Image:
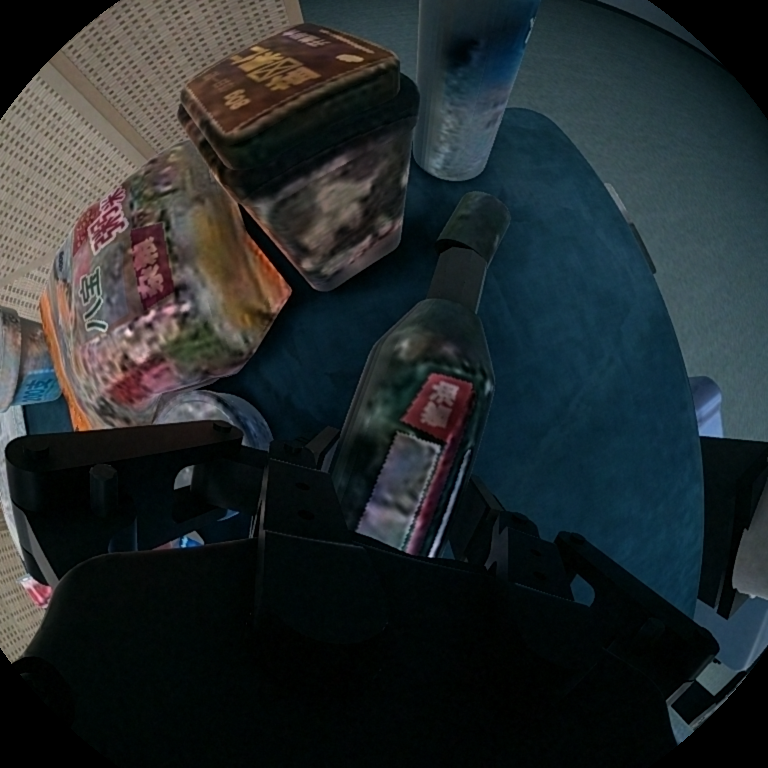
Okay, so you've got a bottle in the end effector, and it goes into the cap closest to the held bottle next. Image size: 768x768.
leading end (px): (463, 262)
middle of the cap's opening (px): (460, 257)
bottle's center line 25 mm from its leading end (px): (450, 309)
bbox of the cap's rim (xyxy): [437, 241, 483, 272]
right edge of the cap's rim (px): (482, 270)
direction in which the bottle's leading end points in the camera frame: [0.32, -0.92, 0.21]
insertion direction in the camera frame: [0.48, -0.87, 0.03]
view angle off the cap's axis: 62°
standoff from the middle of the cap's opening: 5.3 mm
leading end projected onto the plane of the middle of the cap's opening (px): (468, 254)
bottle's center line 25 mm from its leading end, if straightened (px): (439, 308)
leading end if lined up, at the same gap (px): (455, 266)
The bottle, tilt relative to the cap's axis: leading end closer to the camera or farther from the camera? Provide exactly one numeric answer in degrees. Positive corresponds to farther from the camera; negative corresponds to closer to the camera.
+10
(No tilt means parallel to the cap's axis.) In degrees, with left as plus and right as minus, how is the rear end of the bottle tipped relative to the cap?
-10°
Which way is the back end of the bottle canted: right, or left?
It's canted right.
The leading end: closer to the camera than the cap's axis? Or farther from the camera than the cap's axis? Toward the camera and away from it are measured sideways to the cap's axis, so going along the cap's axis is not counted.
closer
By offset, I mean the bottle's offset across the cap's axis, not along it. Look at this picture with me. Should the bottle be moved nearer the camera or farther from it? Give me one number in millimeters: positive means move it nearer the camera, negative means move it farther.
-7.0 mm
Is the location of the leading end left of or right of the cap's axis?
right
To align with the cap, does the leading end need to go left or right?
left
